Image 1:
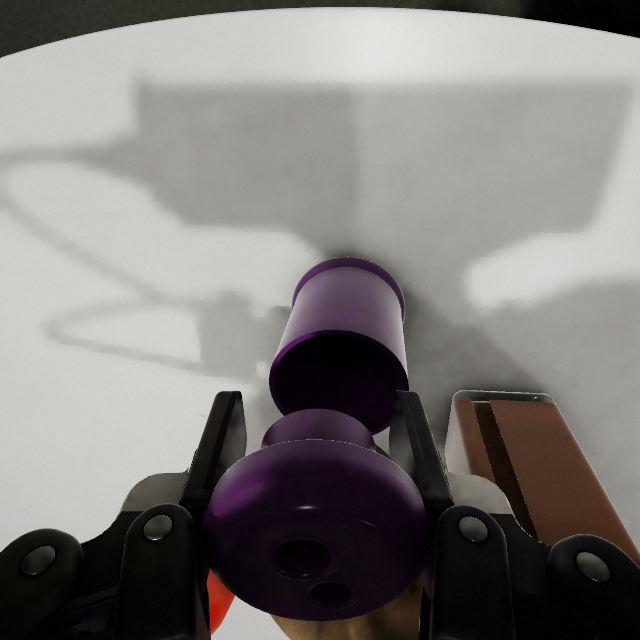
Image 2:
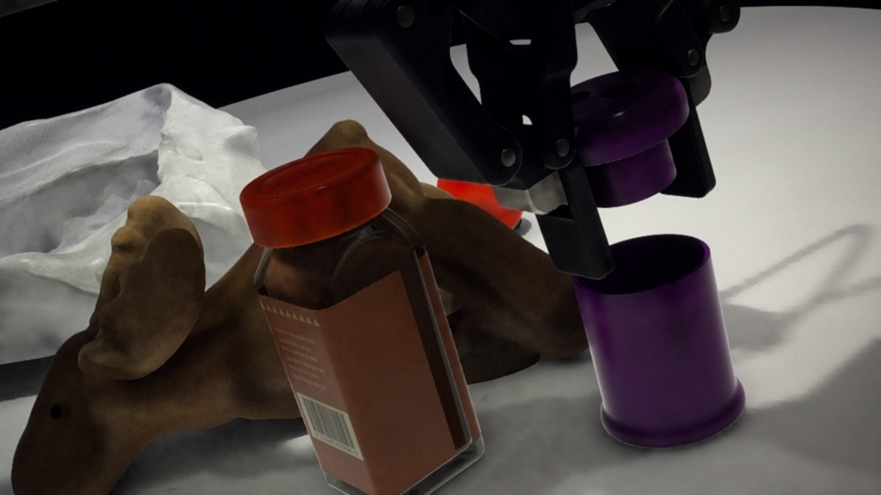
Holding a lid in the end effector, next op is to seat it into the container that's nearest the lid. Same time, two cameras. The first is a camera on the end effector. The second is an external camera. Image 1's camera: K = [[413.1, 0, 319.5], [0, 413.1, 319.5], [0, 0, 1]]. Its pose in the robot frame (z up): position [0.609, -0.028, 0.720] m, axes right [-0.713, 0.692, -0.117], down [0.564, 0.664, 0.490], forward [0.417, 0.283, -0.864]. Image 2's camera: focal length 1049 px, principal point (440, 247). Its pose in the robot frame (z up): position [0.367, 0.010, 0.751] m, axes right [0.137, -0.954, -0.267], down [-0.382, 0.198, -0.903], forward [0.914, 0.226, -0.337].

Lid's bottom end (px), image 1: (318, 452)
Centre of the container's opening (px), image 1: (337, 389)
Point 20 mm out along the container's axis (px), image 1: (331, 438)
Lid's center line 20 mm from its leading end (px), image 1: (316, 525)
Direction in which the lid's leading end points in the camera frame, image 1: [0.02, -0.49, 0.87]
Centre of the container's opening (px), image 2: (639, 262)
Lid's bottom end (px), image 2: (628, 184)
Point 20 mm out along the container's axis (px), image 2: (626, 203)
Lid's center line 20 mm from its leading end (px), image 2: (610, 124)
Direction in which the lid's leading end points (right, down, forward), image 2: [0.34, 0.86, 0.39]
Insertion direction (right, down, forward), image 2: [0.27, 0.90, 0.34]
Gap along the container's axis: 25 mm
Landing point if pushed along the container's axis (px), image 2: (645, 258)
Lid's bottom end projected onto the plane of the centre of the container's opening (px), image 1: (328, 389)
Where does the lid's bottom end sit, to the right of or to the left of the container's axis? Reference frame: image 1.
Left
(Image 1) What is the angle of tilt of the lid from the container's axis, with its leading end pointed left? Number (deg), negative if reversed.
6
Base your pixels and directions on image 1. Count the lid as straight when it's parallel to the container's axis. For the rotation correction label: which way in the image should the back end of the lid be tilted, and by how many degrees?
Left, 6°
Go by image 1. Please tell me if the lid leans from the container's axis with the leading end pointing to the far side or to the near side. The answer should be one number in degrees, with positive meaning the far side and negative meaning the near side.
1
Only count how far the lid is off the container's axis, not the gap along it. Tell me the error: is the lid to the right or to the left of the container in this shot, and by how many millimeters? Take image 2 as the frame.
To the right, 2 millimeters
